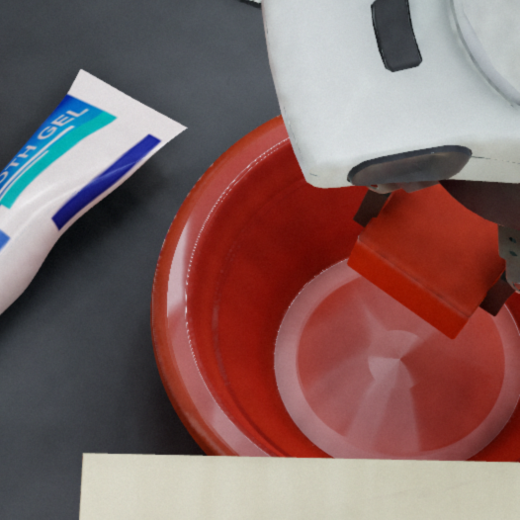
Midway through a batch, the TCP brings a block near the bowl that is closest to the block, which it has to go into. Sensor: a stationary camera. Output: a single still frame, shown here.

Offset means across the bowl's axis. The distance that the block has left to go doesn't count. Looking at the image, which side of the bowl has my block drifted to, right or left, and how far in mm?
Right, 9.7 mm

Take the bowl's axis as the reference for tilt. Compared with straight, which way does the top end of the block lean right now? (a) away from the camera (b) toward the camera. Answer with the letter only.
b

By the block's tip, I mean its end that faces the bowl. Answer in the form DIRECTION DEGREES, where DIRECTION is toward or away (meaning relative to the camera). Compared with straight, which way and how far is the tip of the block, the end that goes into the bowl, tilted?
away 15

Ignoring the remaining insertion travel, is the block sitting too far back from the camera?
Yes.

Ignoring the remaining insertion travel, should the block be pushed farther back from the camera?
No.

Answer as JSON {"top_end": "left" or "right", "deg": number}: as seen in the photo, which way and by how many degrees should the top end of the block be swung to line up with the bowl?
{"top_end": "left", "deg": 5}

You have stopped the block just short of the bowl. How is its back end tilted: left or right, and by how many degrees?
Right, 5°
